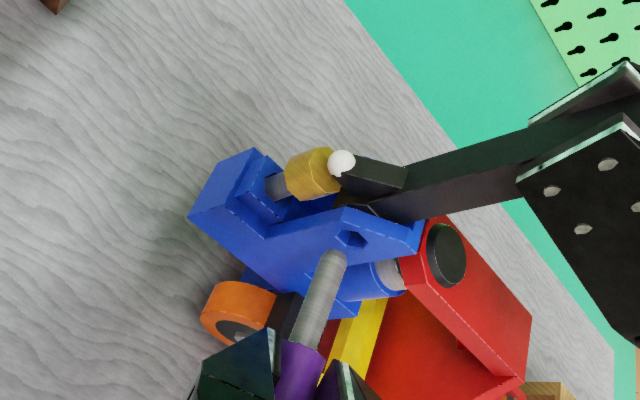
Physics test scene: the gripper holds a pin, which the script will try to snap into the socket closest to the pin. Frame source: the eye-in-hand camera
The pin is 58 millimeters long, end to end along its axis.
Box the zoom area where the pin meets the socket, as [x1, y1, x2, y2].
[250, 190, 430, 370]
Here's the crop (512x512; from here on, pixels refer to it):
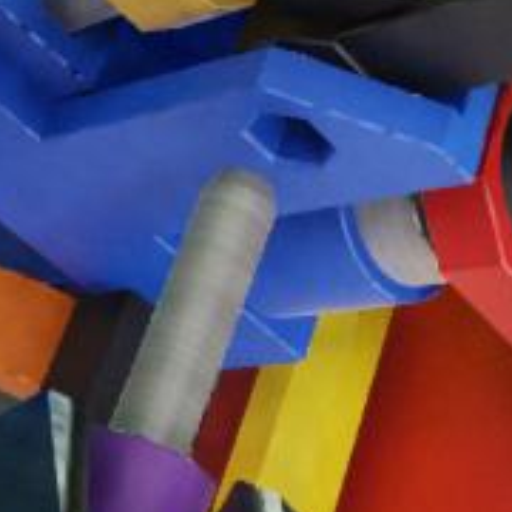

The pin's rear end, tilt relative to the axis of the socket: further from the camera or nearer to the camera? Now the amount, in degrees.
further, 6.2°

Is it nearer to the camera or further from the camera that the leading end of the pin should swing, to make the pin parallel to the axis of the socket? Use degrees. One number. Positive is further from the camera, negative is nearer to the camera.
6.2

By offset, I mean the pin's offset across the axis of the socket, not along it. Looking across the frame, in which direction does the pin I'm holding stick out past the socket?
To the left.

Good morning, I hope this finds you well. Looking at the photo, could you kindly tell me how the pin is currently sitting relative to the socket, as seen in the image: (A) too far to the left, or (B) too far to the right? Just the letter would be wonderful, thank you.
A
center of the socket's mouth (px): (288, 141)
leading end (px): (246, 181)
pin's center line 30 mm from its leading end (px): (143, 454)
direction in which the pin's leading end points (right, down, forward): [0.34, -0.82, 0.46]
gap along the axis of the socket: 6.6 mm
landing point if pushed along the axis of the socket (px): (266, 130)
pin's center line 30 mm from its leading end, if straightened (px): (145, 444)
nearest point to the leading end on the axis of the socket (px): (269, 192)
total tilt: 6.2°
